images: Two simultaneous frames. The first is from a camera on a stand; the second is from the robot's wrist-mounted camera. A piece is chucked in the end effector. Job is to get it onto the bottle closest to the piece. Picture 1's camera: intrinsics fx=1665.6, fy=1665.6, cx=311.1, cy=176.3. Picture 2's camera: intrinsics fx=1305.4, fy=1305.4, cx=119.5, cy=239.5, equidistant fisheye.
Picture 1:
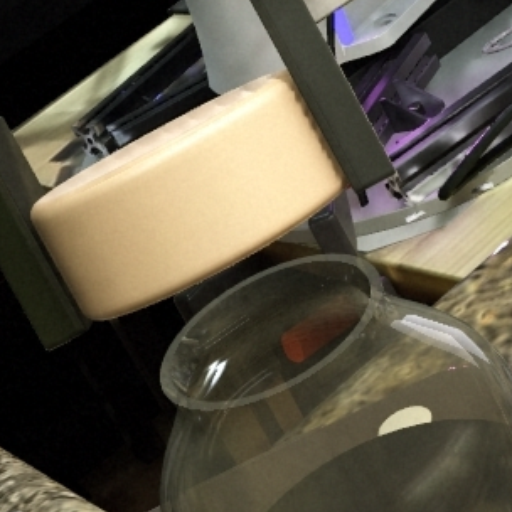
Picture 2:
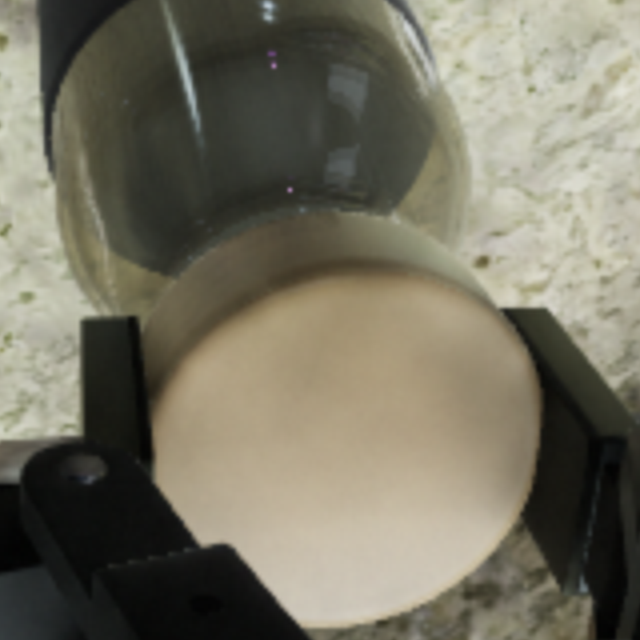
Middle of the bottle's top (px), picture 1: (269, 327)
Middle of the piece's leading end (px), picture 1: (222, 247)
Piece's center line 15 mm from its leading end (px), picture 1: (178, 168)
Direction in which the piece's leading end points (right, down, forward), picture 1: [0.47, 0.87, 0.12]
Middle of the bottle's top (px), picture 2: (299, 322)
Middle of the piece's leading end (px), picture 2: (317, 385)
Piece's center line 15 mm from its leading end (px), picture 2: (338, 440)
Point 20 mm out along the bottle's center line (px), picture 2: (326, 421)
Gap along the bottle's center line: 15.9 mm
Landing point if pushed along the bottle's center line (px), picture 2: (296, 308)
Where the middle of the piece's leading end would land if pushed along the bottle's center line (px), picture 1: (263, 322)

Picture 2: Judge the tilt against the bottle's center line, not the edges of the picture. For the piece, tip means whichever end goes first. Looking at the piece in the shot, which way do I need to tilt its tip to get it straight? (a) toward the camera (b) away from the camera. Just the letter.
a

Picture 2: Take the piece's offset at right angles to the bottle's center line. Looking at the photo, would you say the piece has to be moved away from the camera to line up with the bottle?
Yes

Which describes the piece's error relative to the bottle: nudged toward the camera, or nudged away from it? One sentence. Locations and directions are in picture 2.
It's nudged toward the camera.

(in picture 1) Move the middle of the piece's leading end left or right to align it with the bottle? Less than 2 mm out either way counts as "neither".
neither
